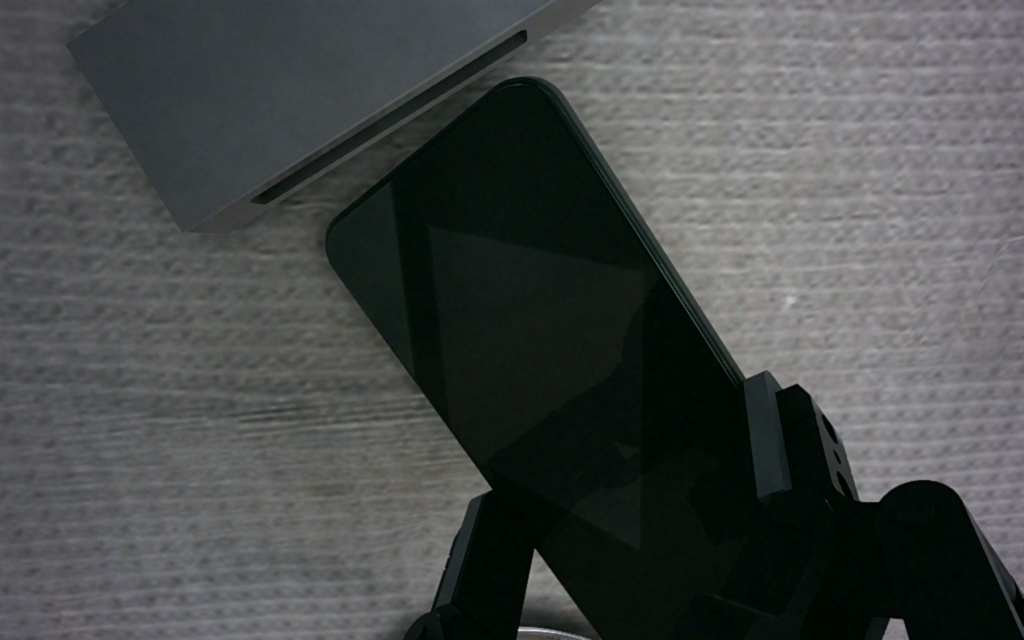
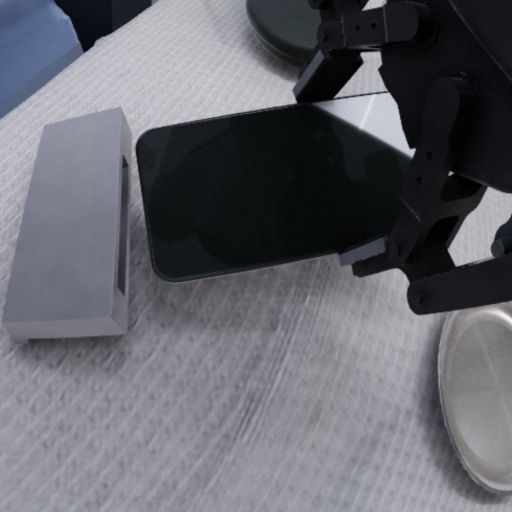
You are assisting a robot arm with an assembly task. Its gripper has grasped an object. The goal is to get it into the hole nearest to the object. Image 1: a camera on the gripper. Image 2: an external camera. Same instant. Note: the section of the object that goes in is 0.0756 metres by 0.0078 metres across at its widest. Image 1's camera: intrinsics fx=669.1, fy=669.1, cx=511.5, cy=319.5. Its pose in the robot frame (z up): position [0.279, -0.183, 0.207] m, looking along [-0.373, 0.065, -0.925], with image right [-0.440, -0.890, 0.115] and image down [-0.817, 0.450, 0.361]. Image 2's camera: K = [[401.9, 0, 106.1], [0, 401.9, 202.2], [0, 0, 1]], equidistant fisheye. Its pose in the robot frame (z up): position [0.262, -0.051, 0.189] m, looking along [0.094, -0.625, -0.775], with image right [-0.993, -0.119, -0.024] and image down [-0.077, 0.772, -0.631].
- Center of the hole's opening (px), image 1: (388, 121)
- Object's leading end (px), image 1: (412, 155)
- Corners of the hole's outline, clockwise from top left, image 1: (246, 202), (526, 26), (527, 41), (265, 204)
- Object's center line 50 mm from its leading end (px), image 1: (530, 324)
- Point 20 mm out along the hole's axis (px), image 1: (430, 192)
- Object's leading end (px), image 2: (143, 206)
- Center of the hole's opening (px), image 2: (124, 218)
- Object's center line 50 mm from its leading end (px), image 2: (248, 188)
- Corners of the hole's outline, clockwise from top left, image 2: (122, 152), (128, 166), (124, 297), (117, 286)
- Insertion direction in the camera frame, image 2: [-0.94, 0.16, 0.29]
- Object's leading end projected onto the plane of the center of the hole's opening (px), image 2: (121, 209)
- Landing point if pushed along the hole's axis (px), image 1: (388, 114)

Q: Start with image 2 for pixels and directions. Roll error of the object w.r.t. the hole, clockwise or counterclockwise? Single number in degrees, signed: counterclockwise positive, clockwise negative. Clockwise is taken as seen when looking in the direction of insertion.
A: +22

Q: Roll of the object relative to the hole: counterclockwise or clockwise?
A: Counterclockwise

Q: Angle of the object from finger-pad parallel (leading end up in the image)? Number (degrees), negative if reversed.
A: 0

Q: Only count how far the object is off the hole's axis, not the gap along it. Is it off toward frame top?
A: Yes

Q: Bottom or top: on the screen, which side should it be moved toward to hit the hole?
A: bottom

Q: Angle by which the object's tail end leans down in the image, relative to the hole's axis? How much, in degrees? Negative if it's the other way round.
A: 0

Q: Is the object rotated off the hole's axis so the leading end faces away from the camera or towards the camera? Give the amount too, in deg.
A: Towards, 6°

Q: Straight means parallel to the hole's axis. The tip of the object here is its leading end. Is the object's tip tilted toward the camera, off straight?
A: Yes.

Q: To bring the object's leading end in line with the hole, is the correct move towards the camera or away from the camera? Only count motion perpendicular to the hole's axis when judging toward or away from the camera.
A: Away

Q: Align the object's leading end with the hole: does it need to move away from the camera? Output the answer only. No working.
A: Yes
